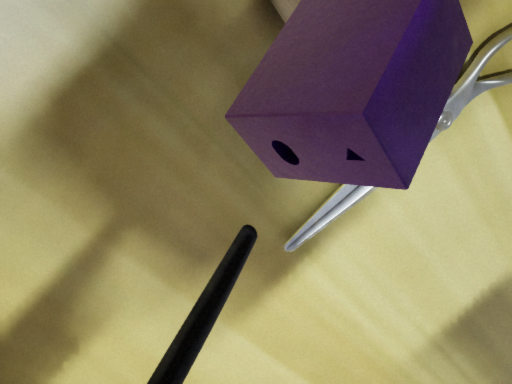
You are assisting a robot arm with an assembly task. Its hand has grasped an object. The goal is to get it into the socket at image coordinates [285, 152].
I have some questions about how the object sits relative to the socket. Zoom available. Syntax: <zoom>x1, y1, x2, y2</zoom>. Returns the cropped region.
<zoom>130, 74, 440, 384</zoom>
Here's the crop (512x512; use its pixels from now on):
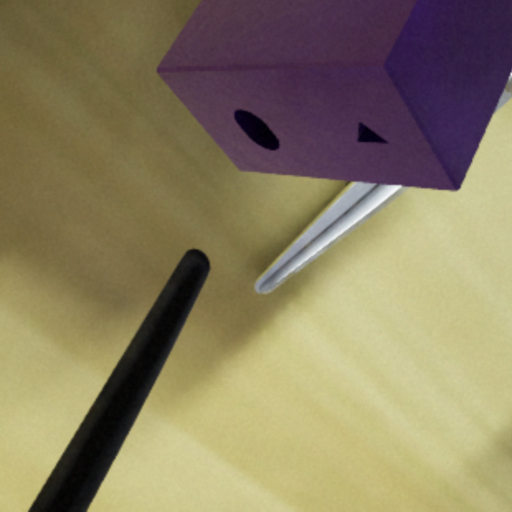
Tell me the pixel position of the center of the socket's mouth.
(256, 130)
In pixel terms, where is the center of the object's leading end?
(202, 253)
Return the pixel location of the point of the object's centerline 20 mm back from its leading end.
(118, 404)
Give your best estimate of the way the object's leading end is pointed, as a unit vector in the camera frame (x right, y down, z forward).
[0.47, -0.81, 0.36]
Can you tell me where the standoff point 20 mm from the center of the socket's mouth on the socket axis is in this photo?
(175, 271)
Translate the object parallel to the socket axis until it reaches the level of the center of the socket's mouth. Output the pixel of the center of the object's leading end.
(257, 157)
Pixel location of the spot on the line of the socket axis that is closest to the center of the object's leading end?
(198, 231)
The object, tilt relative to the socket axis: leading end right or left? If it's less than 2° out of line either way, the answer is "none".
none
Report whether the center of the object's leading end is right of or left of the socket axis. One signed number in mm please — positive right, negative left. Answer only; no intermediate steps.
1.7
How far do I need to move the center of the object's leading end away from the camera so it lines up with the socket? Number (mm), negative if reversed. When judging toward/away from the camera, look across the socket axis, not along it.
-6.3
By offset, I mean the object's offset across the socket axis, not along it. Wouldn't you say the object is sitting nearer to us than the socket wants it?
No
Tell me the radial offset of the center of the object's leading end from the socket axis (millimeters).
6.6 mm
